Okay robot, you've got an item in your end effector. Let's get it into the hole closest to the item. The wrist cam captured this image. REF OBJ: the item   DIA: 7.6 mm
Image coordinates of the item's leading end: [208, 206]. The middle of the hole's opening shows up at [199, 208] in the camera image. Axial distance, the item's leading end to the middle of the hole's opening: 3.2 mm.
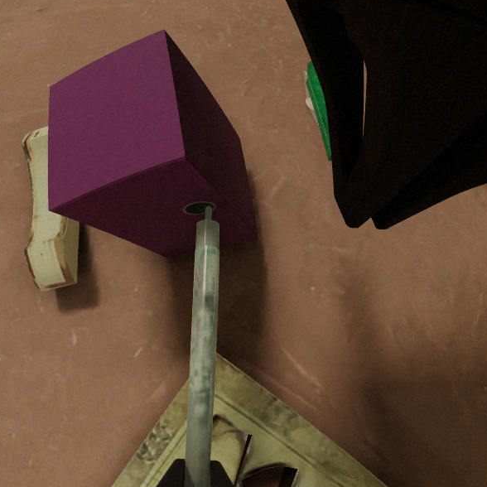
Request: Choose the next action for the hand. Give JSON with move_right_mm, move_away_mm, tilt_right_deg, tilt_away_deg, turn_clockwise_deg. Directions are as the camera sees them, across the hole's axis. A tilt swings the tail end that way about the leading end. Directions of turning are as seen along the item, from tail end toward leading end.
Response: {"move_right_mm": -3.1, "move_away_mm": 7.9, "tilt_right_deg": 8, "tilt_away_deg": 8, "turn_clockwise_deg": 0}
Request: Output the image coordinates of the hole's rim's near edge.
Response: [198, 202]
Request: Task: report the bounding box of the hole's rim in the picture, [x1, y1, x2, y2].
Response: [185, 202, 213, 213]
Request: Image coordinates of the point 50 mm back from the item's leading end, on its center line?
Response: [202, 355]
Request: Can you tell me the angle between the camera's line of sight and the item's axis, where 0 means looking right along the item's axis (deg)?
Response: 58°
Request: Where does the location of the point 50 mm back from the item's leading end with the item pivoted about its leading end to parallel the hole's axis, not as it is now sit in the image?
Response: [227, 356]
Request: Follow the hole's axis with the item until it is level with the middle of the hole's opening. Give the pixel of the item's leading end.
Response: [207, 198]
